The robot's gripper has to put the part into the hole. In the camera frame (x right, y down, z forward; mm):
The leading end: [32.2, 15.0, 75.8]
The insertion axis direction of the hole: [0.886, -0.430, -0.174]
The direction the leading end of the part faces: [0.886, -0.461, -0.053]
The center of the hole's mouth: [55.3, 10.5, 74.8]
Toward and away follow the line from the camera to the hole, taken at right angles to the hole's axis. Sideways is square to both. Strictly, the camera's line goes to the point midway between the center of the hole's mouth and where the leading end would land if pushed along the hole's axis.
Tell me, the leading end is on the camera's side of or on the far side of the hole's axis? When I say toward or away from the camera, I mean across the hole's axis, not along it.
Camera's side
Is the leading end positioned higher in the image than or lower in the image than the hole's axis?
Higher
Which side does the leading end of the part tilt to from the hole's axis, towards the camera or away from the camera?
Away
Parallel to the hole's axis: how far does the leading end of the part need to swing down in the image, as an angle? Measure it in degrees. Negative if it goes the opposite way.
4.0
